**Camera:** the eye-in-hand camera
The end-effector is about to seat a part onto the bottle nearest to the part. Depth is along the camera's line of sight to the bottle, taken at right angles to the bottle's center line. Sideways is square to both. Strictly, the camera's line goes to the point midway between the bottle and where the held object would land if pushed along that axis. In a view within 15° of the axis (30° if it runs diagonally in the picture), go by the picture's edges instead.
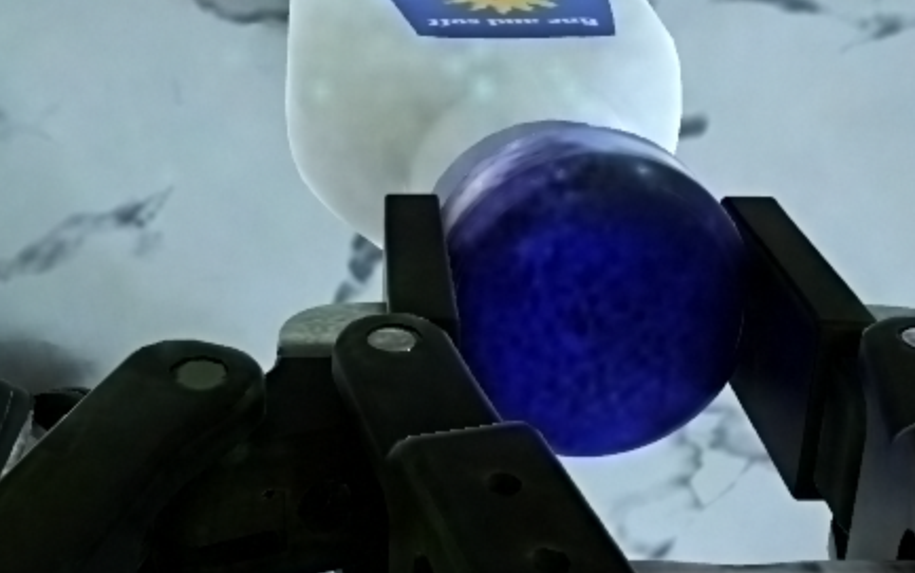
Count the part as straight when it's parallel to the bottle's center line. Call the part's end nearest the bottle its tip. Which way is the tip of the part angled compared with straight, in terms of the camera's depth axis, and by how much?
Away from the camera, 8°

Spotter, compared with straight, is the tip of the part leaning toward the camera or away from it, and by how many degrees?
Away from the camera, 8°

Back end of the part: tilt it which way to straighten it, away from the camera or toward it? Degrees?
Away from the camera, 8°

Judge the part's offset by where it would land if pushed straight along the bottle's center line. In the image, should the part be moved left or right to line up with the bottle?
Left

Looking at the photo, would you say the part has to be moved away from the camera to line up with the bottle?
Yes

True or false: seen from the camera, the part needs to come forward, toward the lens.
False
